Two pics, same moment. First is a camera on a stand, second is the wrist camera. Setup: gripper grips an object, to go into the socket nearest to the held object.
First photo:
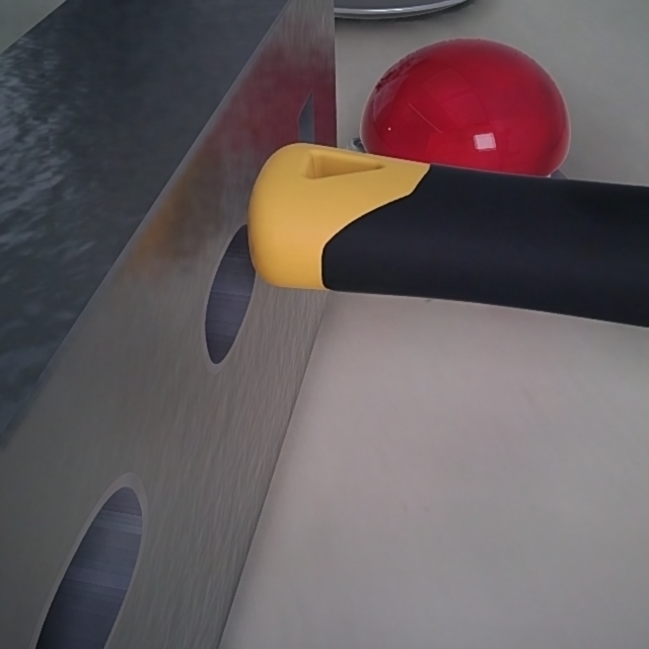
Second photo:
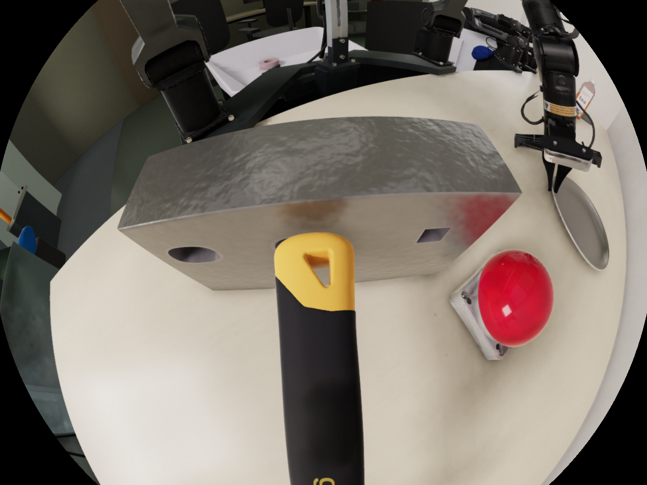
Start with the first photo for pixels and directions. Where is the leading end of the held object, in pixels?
[258, 210]
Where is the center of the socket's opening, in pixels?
[233, 291]
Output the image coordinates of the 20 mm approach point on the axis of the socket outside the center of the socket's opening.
[317, 302]
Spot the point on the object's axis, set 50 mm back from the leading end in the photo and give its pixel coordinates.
[495, 235]
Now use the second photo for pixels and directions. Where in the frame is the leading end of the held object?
[313, 239]
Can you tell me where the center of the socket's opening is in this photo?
[308, 246]
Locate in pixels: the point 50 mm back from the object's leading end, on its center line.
[320, 350]
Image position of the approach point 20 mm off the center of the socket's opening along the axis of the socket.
[309, 280]
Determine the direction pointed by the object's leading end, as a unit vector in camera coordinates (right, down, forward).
[-0.07, -0.90, 0.43]
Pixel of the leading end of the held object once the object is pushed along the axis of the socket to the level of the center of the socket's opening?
[312, 227]
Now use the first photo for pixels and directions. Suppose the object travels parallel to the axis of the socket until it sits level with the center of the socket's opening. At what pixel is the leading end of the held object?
[228, 207]
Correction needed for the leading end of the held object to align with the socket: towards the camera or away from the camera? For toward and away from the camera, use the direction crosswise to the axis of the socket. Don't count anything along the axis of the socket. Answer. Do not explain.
Away
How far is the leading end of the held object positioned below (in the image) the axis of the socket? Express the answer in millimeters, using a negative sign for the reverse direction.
-18.7
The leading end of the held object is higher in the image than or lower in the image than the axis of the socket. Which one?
Higher
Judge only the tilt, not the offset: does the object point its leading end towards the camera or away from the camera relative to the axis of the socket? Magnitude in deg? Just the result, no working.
Towards, 1 deg
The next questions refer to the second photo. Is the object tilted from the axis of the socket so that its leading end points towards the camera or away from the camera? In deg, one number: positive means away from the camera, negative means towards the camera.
-1
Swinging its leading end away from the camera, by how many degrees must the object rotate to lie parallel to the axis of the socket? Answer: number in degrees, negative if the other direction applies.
+1
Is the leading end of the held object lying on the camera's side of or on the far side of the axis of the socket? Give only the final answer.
Camera's side
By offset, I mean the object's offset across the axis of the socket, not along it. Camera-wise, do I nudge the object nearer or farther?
farther
